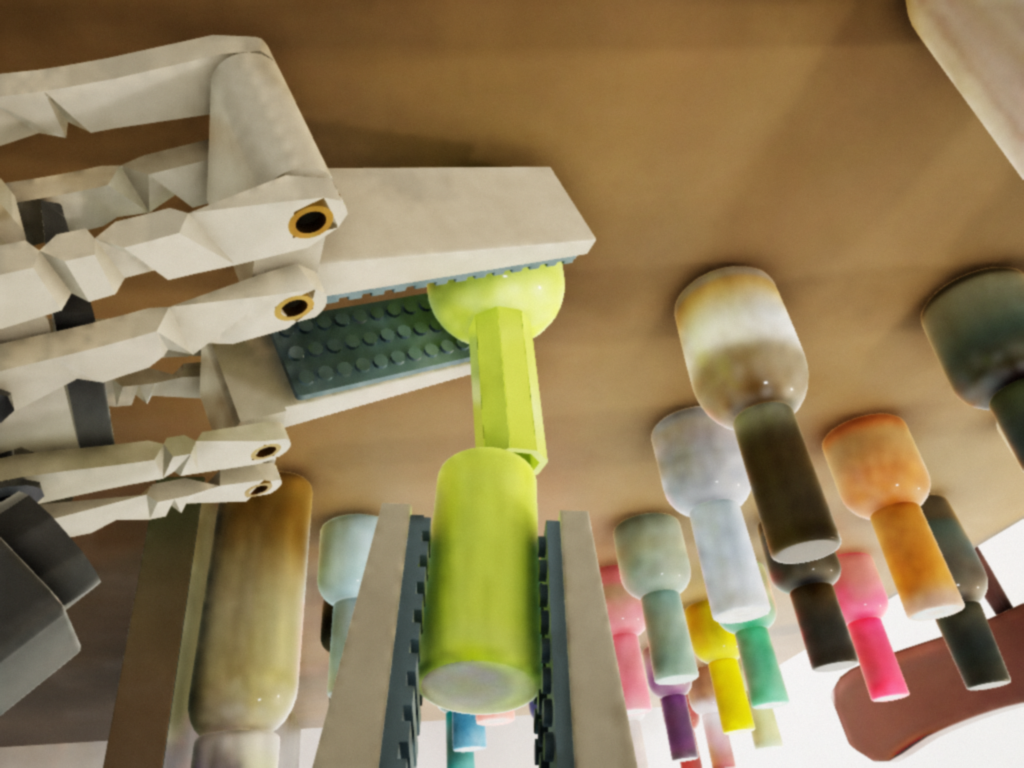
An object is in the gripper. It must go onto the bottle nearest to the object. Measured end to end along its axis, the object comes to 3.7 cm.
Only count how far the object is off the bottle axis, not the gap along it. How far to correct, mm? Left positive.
-5 mm

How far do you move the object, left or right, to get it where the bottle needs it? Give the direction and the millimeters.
5 mm right

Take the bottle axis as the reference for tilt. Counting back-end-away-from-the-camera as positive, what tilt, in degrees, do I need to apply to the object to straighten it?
13 degrees

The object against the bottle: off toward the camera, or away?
toward the camera

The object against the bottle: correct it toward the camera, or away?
away

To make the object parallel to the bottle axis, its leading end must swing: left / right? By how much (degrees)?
Left, 5°

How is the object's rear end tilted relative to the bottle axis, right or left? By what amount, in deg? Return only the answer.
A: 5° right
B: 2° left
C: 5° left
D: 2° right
C

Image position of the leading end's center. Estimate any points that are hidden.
x=487, y=478

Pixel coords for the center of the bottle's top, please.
x=512, y=465

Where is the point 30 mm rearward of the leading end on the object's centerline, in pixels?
x=480, y=642

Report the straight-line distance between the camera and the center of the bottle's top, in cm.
13.5 cm

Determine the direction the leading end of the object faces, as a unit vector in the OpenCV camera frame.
[0.01, -0.67, 0.74]

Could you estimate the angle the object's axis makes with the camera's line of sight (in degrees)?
49°

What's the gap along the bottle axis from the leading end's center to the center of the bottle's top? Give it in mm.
6 mm

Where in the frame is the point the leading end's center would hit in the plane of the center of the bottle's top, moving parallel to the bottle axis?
x=484, y=448

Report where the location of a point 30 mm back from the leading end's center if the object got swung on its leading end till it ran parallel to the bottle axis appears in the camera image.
x=500, y=660

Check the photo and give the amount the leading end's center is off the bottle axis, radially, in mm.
8 mm
